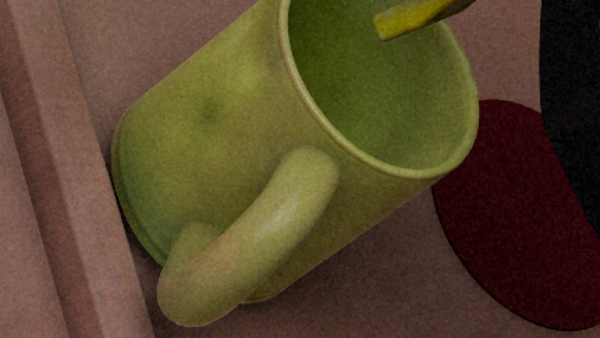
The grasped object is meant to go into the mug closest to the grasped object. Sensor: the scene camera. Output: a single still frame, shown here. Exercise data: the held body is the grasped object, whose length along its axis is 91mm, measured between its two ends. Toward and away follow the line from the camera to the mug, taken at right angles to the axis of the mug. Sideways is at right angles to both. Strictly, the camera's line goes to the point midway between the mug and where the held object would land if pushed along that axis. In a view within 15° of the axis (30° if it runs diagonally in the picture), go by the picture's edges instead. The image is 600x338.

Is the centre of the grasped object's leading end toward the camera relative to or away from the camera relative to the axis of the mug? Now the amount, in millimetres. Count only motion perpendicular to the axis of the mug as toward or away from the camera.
away, 13.0 mm

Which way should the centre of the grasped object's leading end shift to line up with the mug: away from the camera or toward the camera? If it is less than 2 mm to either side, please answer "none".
toward

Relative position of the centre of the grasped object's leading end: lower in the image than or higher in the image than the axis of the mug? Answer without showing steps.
higher

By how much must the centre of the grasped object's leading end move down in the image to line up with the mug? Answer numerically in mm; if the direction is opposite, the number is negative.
7.9

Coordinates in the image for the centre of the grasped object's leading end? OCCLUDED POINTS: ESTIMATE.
(394, 23)

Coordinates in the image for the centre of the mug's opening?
(382, 64)

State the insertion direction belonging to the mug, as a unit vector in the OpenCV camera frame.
[-0.61, 0.43, 0.66]

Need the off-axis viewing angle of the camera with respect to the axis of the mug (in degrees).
50.6 degrees

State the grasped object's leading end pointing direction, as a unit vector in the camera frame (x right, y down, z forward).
[-0.74, 0.25, 0.63]

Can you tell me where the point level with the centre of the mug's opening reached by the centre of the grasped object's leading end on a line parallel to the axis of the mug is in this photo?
(388, 27)
